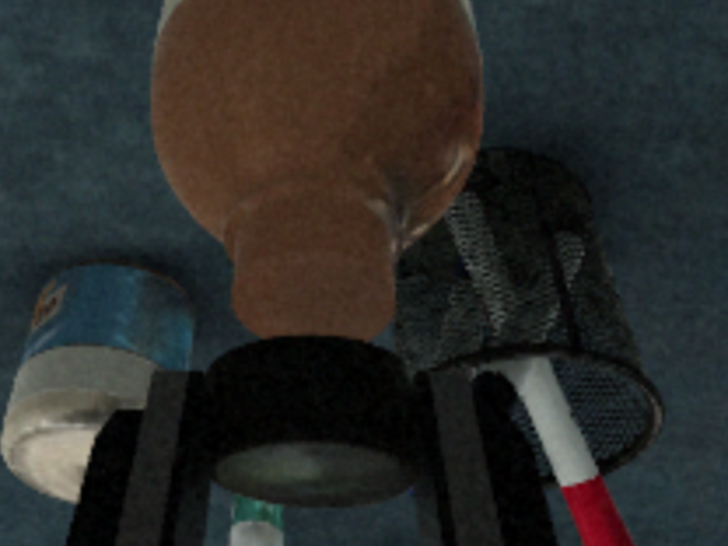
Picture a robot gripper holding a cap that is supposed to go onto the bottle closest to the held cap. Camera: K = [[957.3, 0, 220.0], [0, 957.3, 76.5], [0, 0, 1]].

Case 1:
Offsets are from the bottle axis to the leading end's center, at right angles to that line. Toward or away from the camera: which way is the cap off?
Toward the camera

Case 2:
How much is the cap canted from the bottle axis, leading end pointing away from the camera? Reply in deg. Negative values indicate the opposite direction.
-9

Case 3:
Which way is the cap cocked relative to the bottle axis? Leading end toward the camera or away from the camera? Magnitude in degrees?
9 degrees toward
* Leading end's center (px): (309, 375)
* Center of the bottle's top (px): (313, 304)
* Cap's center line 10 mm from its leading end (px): (308, 444)
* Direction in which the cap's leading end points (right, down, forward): [0.08, -0.75, 0.66]
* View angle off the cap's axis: 66 degrees
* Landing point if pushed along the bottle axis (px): (310, 293)
